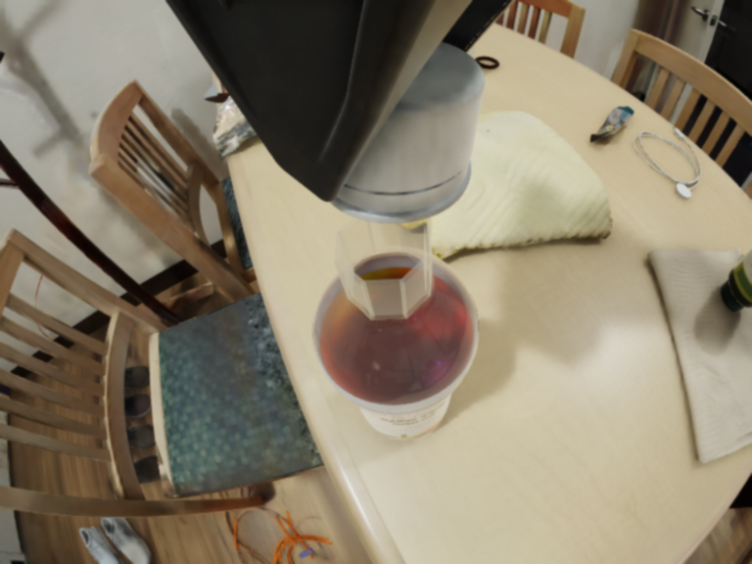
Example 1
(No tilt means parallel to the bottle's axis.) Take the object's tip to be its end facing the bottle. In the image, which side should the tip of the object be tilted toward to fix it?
Right

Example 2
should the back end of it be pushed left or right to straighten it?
left

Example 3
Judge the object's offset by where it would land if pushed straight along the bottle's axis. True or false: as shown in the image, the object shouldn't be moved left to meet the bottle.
False

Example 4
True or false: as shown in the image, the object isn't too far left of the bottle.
True

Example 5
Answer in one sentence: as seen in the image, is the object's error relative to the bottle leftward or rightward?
Its error is rightward.

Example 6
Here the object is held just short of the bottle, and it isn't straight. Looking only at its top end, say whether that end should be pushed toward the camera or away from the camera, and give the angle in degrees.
Away from the camera, 2°

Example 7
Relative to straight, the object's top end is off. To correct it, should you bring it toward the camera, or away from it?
away

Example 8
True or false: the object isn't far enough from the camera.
False

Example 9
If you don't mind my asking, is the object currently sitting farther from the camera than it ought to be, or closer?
farther

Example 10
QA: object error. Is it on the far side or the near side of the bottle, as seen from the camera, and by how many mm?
Far side, 3 mm
